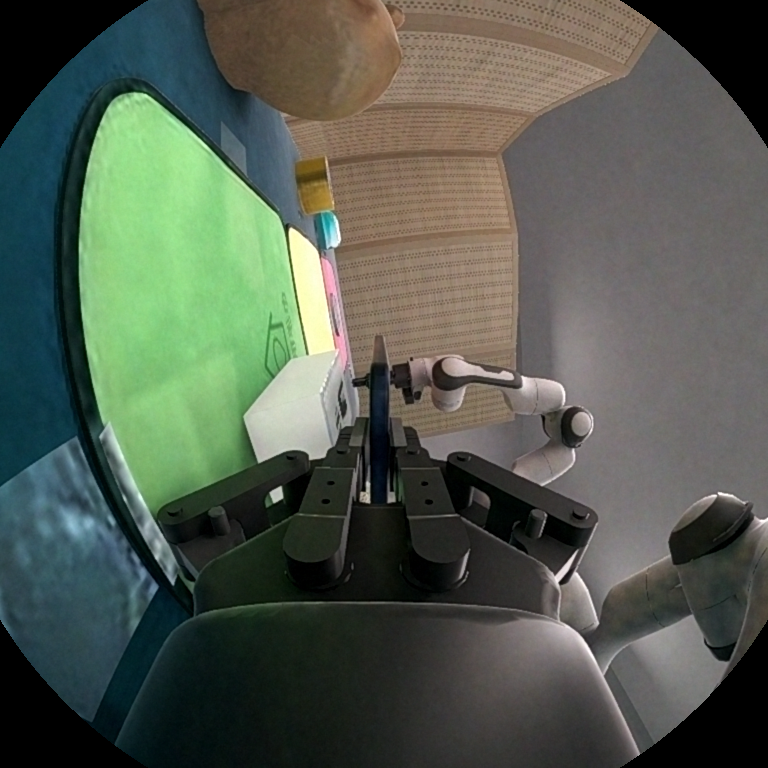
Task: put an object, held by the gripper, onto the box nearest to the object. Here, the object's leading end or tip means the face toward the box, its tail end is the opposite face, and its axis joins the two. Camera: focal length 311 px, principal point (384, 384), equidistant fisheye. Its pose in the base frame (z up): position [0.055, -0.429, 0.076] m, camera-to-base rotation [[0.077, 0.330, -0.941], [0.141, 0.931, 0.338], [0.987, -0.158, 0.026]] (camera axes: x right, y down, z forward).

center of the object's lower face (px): (372, 402)
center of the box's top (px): (341, 407)
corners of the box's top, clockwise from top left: (339, 348), (351, 415), (346, 499), (320, 390)
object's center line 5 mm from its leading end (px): (379, 402)
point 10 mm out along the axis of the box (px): (355, 405)
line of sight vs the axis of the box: 83 degrees
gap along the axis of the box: 22.5 mm
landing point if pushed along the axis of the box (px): (342, 407)
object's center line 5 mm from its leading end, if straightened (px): (379, 401)
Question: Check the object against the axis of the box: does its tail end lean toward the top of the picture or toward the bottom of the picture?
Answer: down
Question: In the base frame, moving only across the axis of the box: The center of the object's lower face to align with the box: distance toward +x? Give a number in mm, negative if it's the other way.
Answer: +5.0
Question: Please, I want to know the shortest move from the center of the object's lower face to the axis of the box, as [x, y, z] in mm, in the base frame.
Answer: [5.0, -2.0, 0.0]
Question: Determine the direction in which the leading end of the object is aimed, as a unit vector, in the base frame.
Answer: [-0.06, -0.15, -0.99]
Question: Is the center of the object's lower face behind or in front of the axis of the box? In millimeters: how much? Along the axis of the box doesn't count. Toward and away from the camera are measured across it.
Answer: Hard to tell from this view: somewhere between 8.0 mm in front and 16.0 mm behind. I'd look again from closer, or from another side.
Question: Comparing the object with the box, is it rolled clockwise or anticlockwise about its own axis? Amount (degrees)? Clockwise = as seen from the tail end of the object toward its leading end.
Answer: clockwise, 2 degrees
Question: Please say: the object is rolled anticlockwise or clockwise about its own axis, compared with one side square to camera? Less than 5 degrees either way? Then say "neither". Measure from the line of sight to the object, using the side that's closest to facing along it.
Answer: anticlockwise
